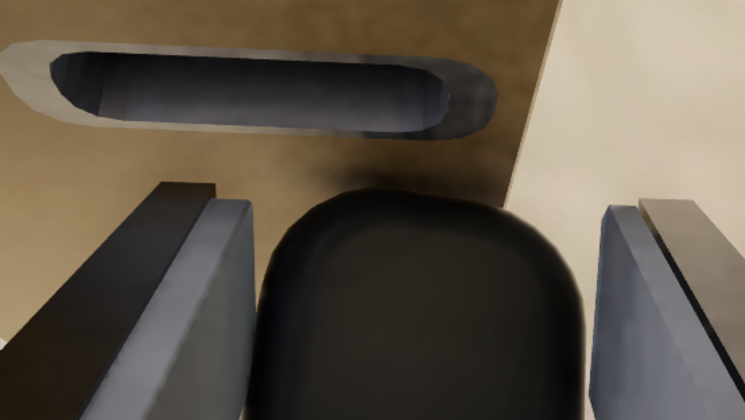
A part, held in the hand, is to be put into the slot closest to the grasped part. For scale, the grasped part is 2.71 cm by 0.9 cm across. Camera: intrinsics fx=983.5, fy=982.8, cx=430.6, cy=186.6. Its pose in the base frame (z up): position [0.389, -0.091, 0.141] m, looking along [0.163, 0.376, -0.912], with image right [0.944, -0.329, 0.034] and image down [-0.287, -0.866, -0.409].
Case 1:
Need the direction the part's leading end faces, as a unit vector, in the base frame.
[0.41, 0.91, -0.01]

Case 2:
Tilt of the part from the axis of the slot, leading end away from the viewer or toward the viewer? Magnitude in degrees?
0 deg

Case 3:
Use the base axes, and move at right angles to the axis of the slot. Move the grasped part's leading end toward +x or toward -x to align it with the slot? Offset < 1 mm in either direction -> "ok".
-x

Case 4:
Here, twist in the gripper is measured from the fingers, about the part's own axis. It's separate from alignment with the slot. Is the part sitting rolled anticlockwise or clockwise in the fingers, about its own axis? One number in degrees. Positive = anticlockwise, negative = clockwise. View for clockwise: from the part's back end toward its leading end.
-12

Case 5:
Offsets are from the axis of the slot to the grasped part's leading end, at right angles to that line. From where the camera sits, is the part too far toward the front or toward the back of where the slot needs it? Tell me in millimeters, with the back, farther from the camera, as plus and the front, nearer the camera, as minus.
+15.7 mm

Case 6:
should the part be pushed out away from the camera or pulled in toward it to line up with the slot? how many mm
pulled in toward the camera, 15.7 mm

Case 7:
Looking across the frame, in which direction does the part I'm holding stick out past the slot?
To the right.

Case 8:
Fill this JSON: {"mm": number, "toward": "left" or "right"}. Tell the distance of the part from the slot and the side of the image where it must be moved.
{"mm": 14.7, "toward": "left"}

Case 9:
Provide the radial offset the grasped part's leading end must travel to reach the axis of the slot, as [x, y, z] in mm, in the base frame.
[-12.7, 4.8, 16.7]

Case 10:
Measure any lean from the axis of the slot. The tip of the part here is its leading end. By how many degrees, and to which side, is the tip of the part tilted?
4° to the right

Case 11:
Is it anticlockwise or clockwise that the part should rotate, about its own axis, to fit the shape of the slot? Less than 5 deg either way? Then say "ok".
Anticlockwise

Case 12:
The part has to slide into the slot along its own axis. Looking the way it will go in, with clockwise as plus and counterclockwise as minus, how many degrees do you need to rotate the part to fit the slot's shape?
-11°
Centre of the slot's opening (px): [253, 94]
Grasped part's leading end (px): [435, 202]
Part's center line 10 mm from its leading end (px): [425, 313]
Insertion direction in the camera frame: [0.03, -0.91, 0.41]
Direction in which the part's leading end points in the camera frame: [0.09, -0.91, 0.42]
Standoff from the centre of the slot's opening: 0.6 mm
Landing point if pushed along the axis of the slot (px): [435, 195]
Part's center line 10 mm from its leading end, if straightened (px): [432, 313]
